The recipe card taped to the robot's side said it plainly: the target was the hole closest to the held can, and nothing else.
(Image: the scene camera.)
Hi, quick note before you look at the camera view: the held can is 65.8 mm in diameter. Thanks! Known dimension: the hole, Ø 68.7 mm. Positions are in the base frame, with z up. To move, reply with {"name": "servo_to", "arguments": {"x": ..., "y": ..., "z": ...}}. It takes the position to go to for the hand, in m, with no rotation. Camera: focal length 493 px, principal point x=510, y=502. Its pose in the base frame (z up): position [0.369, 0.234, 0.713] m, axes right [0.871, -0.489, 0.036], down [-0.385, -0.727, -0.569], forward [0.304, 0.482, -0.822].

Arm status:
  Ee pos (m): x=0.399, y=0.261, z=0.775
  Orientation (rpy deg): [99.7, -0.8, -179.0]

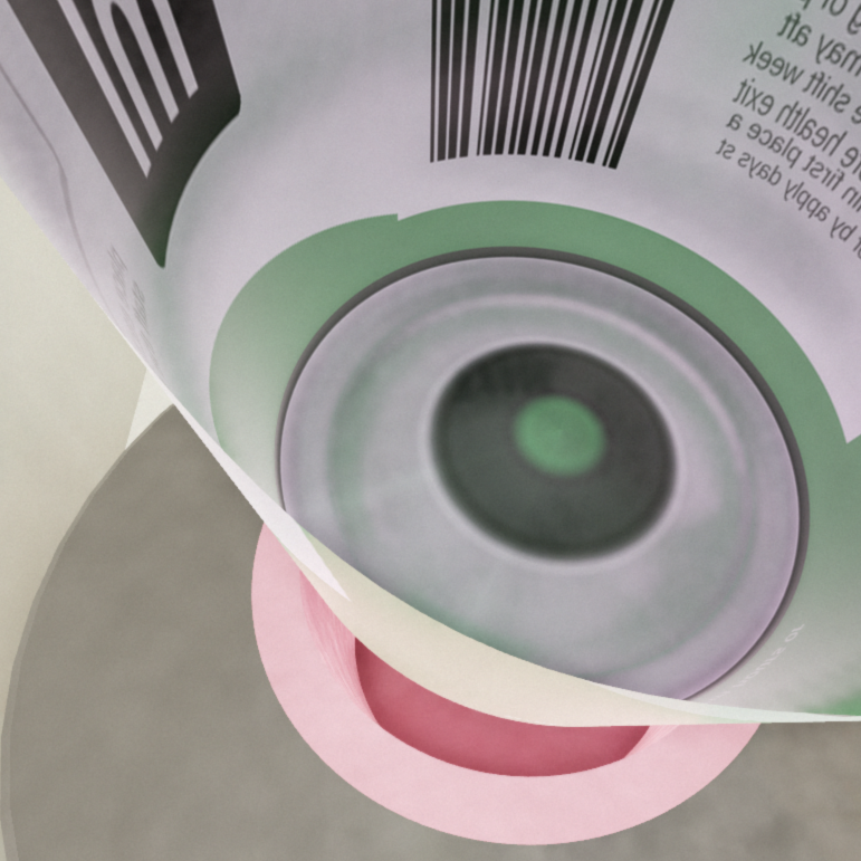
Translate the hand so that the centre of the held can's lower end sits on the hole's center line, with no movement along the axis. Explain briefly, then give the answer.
Now at x=0.399, y=0.261, z=0.775
Move by x=-0.003, y=0.000, z=0.000
x: 0.399 - 0.003 = 0.396
y: 0.261 + 0.000 = 0.261
z: 0.775 + 0.000 = 0.775
Answer: {"name": "servo_to", "arguments": {"x": 0.396, "y": 0.261, "z": 0.775}}
